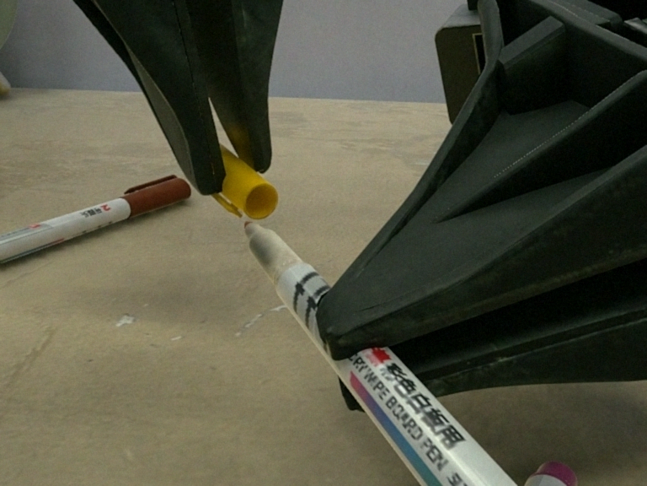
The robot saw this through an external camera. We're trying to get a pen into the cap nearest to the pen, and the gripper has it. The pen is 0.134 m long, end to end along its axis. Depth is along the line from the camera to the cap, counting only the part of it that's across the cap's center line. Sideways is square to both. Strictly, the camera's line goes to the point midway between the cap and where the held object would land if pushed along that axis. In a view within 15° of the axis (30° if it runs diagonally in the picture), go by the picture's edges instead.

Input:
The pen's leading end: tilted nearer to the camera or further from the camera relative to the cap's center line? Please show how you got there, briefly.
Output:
If it were straight, the pen would be seen about 36° from end-on
It's seen about 30° from end-on
Its rear end leans 36 - 30 = 6° nearer to the camera, so its leading end points further from the camera
=> Further

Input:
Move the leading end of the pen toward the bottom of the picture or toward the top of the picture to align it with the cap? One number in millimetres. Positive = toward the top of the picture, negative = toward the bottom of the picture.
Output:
+6.9

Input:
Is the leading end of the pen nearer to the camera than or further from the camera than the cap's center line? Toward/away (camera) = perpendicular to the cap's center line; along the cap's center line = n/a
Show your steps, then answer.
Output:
Leading end at (246, 223), cap at (261, 201)
Gap along the axis ≈ 6.9 mm
Pushed straight in, it lands at (235, 212)
Its miss has a component of 11.6 px nearer to the camera
Scale that way ≈ 3.04 px/mm
Offset = 11.6 / 3.04 = 3.8 mm
=> Nearer

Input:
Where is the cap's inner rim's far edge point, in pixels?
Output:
(271, 211)

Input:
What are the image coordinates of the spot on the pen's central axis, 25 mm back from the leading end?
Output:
(281, 264)

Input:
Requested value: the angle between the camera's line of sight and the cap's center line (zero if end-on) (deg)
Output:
35

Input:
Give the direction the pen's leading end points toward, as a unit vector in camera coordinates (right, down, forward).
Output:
[-0.42, -0.41, 0.81]
